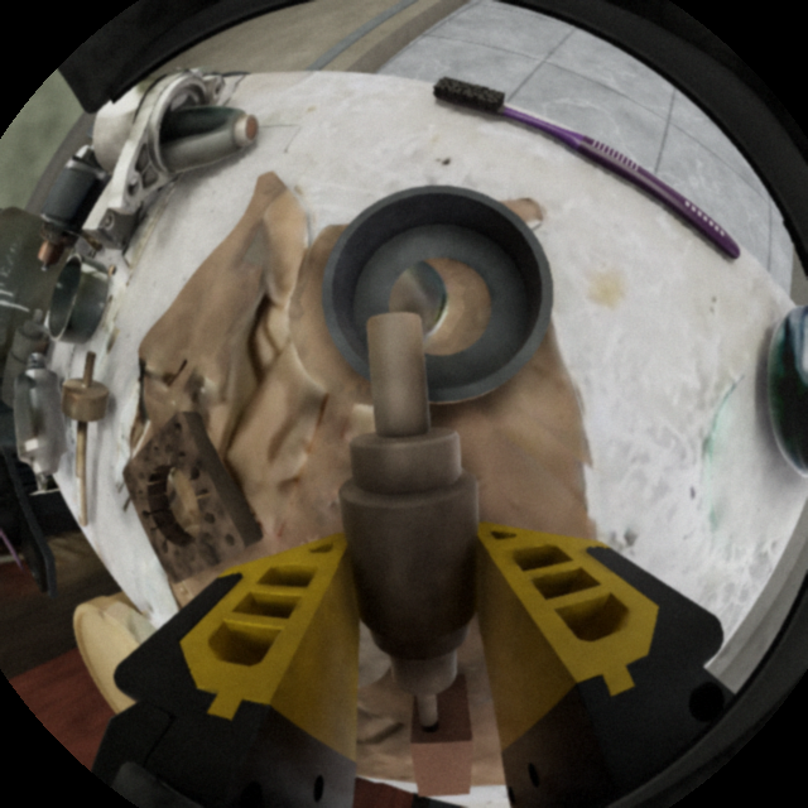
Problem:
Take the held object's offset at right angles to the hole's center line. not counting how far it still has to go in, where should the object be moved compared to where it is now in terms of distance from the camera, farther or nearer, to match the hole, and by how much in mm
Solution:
nearer, 2.1 mm

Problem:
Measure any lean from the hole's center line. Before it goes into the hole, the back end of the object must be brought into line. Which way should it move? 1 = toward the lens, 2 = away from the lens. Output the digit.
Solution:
2

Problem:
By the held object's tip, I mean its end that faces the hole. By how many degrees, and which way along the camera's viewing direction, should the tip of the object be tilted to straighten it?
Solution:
5° toward the camera

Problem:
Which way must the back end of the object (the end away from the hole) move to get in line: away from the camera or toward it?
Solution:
Away from the camera
